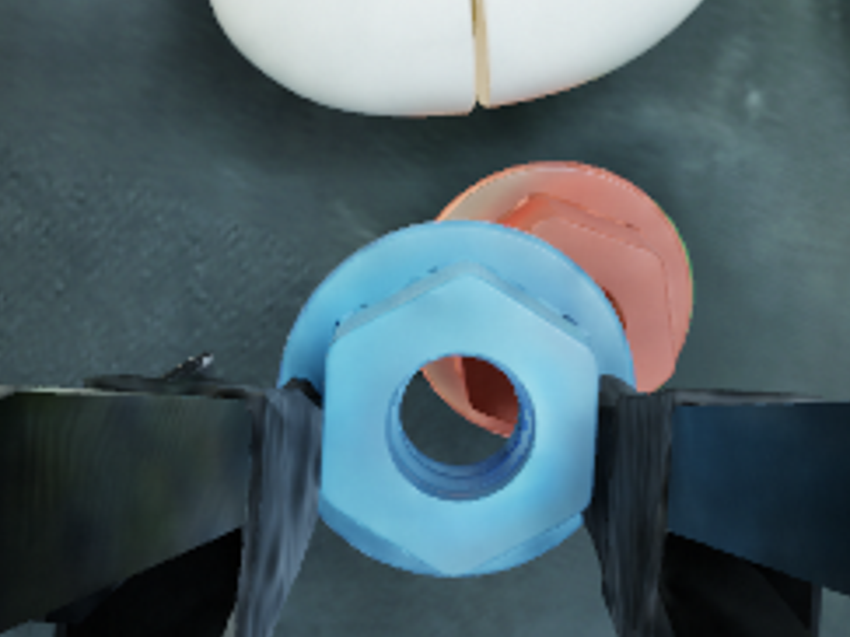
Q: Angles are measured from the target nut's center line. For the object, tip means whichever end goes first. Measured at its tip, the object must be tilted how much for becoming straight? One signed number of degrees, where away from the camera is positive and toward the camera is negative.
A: -9.3°
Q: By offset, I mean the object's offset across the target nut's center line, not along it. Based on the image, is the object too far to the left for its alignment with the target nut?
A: Yes
